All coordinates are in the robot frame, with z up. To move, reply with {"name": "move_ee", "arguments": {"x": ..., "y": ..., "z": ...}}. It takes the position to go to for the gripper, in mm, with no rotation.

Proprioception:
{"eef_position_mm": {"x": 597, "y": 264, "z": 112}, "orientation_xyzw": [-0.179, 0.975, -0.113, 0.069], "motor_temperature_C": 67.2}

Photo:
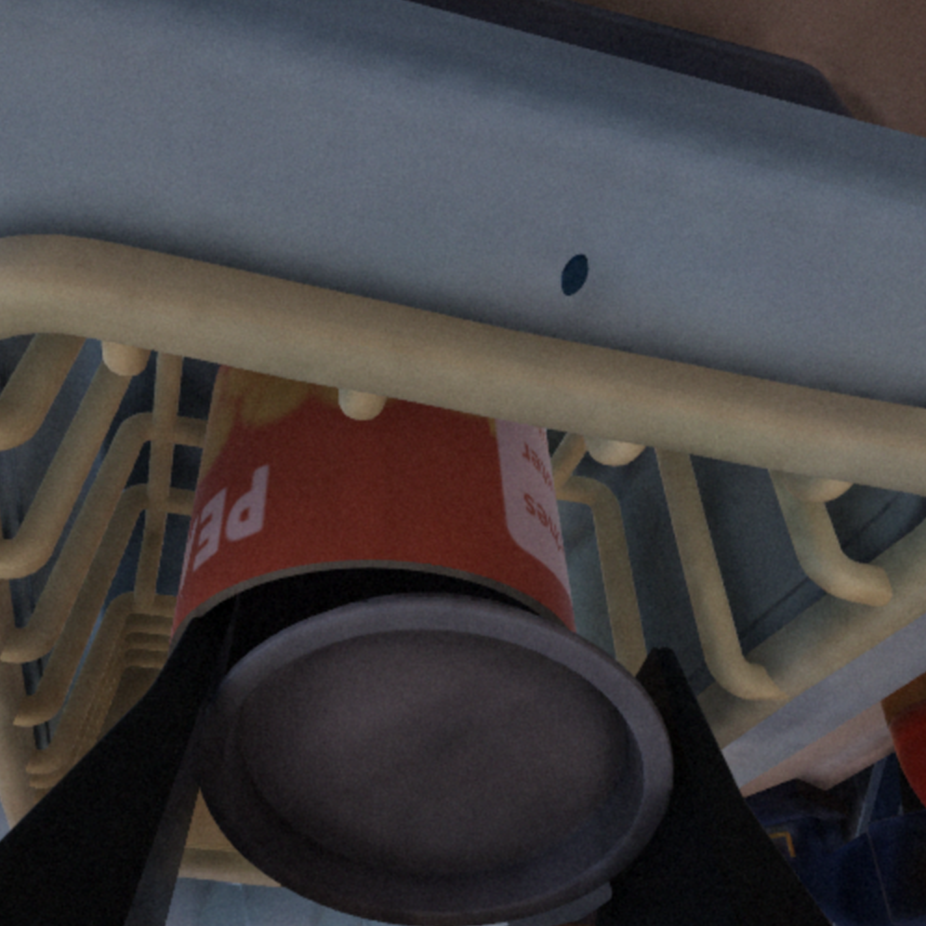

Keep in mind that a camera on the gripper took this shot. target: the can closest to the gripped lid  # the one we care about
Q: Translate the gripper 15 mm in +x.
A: {"name": "move_ee", "arguments": {"x": 612, "y": 264, "z": 112}}
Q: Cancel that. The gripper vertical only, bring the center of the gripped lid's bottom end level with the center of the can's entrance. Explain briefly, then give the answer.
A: Now at {"x": 597, "y": 264, "z": 112}
Move by {"x": 0, "y": 0, "z": -11}
x: 597 + 0 = 597
y: 264 + 0 = 264
z: 112 - 11 = 101
Final answer: {"name": "move_ee", "arguments": {"x": 597, "y": 264, "z": 101}}
